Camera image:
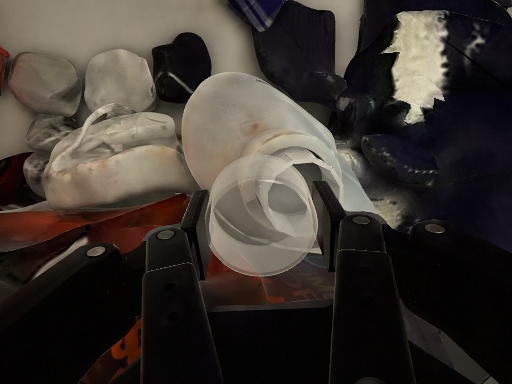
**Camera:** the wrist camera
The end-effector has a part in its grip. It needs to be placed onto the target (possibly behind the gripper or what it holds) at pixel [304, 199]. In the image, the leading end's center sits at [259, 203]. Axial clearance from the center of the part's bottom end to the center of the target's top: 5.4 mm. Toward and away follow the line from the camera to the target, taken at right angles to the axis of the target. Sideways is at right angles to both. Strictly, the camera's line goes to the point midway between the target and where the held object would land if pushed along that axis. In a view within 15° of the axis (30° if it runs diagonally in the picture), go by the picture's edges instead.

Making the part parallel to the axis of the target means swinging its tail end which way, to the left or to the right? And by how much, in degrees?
right, 7 deg
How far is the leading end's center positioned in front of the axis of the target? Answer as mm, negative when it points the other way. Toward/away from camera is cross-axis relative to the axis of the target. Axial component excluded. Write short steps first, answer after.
Leading end at [259, 203], target at [304, 199]
Gap along the axis ≈ 5.4 mm
Pushed straight on, it lands at [258, 199]
Its miss has a component of 22.9 px toward the viewer
Scale that way ≈ 1.97 px/mm
Offset = 22.9 / 1.97 = 11.6 mm
Final answer: 11.6
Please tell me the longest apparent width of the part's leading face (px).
100 px
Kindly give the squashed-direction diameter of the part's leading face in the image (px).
92 px
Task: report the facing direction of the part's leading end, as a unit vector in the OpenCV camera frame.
[-0.02, -0.37, 0.93]
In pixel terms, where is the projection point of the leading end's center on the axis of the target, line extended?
[307, 202]
